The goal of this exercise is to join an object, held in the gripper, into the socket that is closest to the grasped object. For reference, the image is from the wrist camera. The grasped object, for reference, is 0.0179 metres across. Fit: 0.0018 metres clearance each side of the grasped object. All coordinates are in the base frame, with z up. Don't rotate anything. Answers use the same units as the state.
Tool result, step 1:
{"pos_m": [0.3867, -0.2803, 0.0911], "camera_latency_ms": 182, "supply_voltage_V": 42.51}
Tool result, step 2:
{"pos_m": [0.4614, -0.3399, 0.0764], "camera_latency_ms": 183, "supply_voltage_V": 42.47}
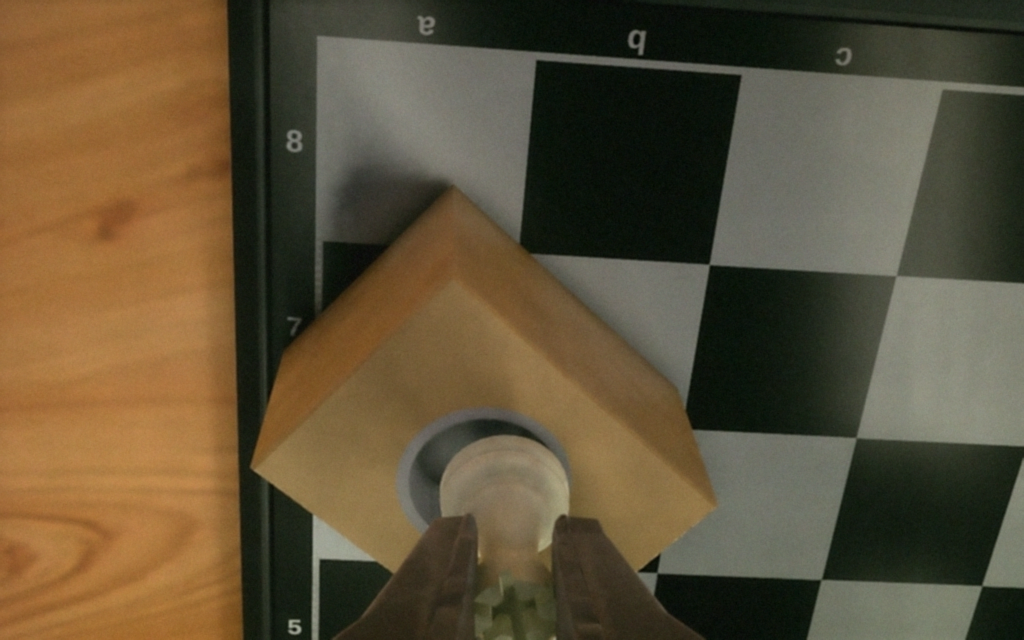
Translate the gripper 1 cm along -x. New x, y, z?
[0.4514, -0.3399, 0.0764]
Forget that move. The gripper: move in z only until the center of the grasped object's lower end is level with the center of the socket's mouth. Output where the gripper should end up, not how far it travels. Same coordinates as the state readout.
[0.4614, -0.3399, 0.0739]
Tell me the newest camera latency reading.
183 ms
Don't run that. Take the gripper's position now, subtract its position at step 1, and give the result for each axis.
[0.0747, -0.0596, -0.0147]
